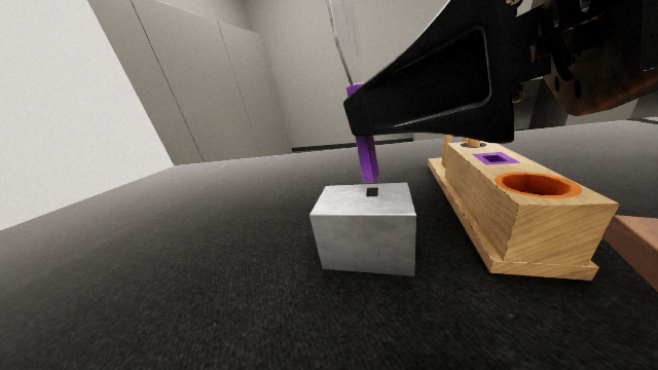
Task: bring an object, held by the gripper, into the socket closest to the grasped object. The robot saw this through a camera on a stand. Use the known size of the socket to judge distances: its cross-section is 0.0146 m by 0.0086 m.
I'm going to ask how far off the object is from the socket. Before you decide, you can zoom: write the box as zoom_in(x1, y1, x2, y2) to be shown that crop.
zoom_in(320, 110, 430, 220)
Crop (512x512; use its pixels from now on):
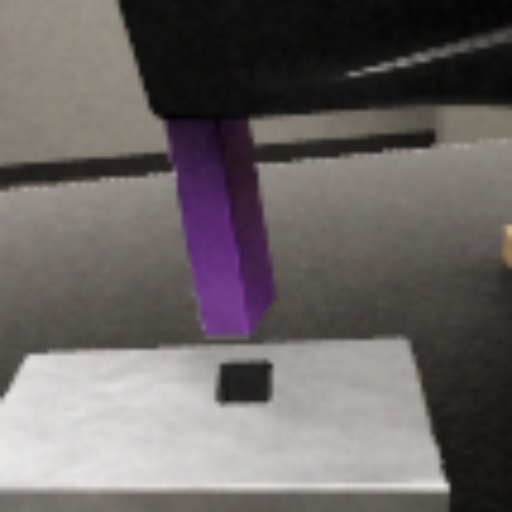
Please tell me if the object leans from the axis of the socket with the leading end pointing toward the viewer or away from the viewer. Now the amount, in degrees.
2° toward
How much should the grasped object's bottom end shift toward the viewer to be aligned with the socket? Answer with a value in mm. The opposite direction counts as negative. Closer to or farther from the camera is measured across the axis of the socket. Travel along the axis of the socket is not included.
0
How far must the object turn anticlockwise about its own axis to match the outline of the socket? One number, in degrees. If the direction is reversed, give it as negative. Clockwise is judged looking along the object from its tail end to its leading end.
15
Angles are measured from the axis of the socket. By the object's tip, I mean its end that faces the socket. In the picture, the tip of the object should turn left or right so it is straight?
left
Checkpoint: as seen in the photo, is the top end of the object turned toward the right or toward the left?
left
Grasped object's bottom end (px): (240, 319)
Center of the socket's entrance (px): (243, 382)
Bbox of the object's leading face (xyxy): [200, 301, 278, 339]
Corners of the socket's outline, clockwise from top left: (219, 362), (272, 360), (270, 403), (213, 405)
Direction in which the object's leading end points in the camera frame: [0.23, 0.90, 0.36]
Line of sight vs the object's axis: 68°
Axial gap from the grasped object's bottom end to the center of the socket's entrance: 11 mm
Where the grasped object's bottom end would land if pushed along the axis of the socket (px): (245, 381)
